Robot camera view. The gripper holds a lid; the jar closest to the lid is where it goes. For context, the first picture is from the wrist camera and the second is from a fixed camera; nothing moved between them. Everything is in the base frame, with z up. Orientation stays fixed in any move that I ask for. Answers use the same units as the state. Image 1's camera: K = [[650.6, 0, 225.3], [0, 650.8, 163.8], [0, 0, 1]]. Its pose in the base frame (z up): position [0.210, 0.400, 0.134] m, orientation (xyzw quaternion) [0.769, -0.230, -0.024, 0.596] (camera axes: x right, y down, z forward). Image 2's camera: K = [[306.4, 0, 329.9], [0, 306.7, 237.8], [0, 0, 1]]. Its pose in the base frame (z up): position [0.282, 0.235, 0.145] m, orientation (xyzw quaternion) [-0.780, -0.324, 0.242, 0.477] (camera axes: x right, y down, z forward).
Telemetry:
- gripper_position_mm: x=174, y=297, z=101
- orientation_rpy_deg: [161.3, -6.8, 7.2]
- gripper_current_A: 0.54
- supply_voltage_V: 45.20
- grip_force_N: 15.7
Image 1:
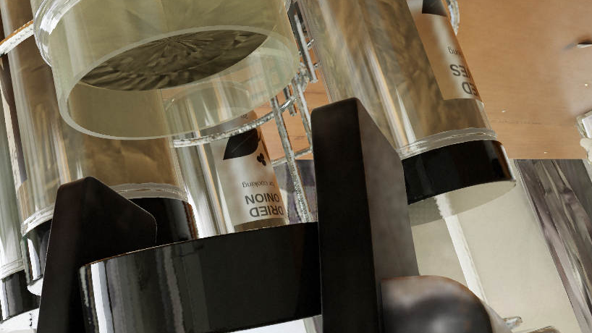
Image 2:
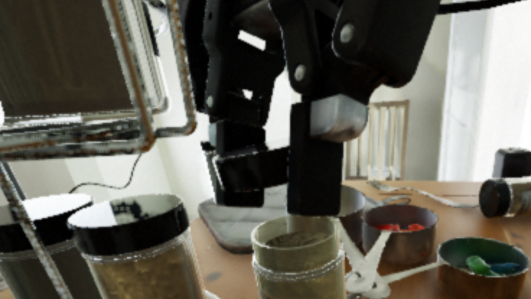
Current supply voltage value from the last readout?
45.20 V
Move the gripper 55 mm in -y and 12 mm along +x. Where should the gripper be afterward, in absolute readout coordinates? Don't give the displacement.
x=186, y=242, z=101
